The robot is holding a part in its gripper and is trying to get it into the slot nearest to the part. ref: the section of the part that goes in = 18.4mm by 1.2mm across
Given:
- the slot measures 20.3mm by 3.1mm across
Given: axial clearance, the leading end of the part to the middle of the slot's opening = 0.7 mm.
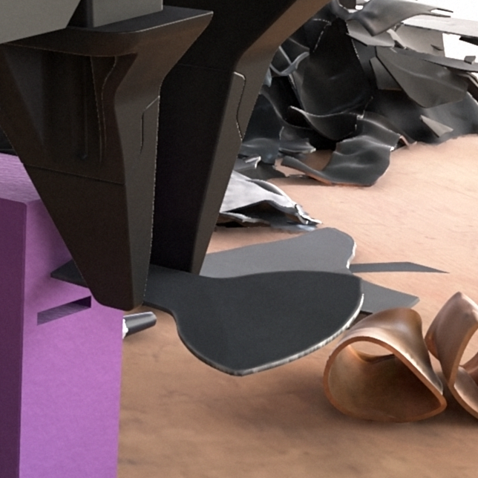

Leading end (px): (69, 263)
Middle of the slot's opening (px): (64, 310)
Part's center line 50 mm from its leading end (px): (246, 309)
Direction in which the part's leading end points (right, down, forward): [-0.81, -0.19, 0.56]
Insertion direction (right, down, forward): [-0.83, -0.17, 0.53]
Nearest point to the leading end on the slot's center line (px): (67, 310)
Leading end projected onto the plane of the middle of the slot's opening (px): (66, 262)
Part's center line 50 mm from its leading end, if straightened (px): (251, 305)

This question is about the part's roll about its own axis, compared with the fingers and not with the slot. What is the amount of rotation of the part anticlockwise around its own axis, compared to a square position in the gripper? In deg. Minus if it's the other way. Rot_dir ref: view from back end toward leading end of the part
8

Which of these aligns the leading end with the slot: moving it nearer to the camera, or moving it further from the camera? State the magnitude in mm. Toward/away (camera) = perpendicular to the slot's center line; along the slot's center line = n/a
Further, 3.7 mm

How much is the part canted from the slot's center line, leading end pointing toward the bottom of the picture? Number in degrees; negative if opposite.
-1

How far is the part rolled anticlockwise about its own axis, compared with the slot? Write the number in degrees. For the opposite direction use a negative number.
13

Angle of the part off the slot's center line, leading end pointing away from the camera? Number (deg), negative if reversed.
2

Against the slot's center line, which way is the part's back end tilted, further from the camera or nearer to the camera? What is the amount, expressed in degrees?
Nearer, 2°
